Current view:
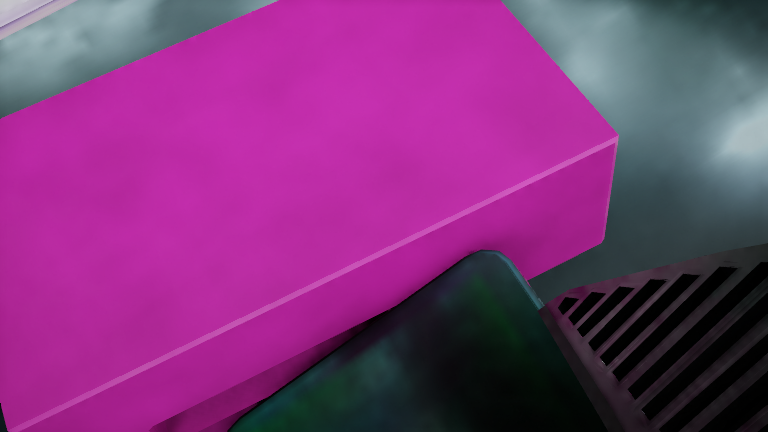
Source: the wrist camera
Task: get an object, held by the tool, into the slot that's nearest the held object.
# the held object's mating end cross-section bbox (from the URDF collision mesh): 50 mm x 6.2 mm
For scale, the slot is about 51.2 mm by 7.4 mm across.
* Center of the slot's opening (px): (323, 355)
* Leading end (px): (359, 345)
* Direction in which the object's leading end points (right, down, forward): [-0.38, -0.65, 0.66]
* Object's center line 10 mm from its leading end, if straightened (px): (389, 402)
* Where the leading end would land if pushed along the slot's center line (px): (357, 342)
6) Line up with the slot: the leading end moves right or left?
Left
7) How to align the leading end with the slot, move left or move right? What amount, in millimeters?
Left, 5.1 mm
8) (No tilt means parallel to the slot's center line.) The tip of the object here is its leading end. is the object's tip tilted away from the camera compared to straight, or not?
yes
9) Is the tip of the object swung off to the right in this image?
Yes.
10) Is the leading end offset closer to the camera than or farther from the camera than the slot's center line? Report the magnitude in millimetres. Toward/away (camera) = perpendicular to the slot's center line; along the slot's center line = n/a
Farther, 1.4 mm
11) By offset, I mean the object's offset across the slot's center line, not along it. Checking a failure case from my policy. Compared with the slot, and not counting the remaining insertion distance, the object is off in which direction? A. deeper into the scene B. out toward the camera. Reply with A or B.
A
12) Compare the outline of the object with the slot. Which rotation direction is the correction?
Clockwise
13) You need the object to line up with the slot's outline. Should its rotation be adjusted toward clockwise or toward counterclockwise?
It should be adjusted toward clockwise.
